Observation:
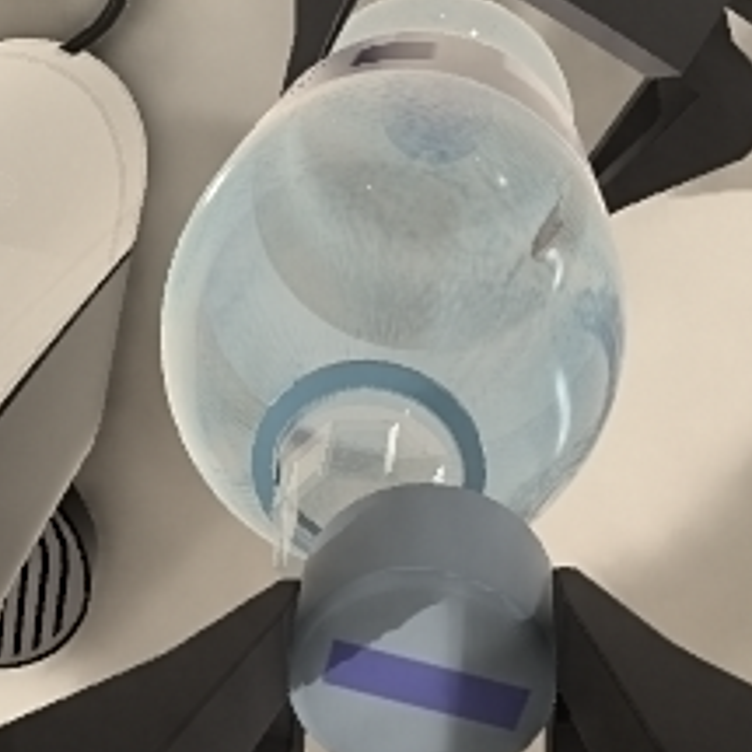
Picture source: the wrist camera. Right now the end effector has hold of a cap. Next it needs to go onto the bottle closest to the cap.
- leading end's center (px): x=428, y=596
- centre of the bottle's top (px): x=354, y=543
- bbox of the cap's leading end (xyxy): [301, 483, 555, 696]
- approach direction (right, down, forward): [0.04, -0.60, 0.80]
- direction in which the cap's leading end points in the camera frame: [0.04, -0.58, 0.81]
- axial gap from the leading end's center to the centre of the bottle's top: 17.1 mm
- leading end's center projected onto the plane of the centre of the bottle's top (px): x=434, y=518
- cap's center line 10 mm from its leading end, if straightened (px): x=424, y=649
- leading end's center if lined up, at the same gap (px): x=341, y=621
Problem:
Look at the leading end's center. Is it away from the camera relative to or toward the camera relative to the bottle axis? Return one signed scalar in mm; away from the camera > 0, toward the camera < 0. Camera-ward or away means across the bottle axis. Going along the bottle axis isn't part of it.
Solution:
-5.1
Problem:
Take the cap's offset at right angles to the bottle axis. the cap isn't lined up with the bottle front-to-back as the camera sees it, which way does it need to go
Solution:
back, away from the camera
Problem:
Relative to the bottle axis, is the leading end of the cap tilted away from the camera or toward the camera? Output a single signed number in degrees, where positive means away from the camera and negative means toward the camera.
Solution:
+1
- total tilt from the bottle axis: 1°
